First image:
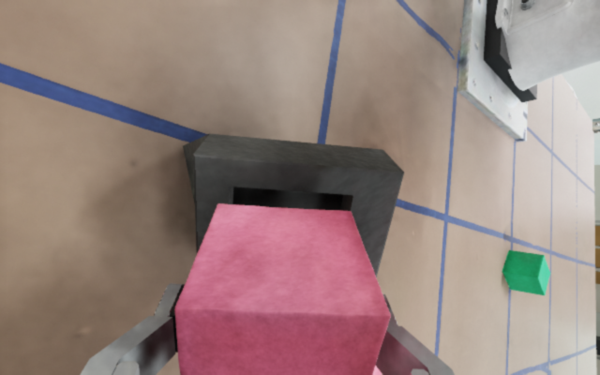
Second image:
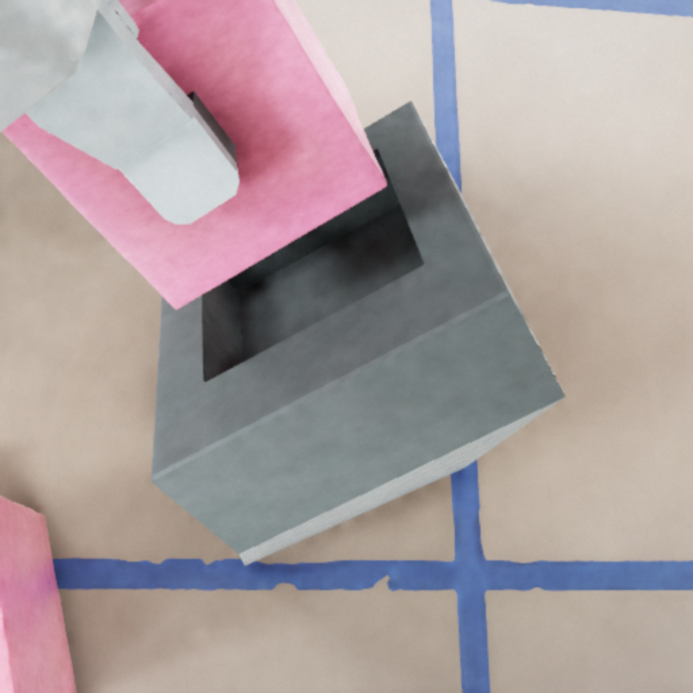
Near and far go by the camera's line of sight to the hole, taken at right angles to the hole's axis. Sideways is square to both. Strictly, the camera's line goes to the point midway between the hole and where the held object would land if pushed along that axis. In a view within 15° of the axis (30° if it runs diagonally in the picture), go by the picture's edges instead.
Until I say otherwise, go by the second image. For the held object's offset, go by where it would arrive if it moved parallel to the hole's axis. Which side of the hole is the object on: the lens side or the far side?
the far side

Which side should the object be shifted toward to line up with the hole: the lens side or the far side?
the lens side

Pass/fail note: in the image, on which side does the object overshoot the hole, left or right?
Right

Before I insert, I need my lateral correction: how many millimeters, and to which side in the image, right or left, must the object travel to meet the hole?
4 mm, left
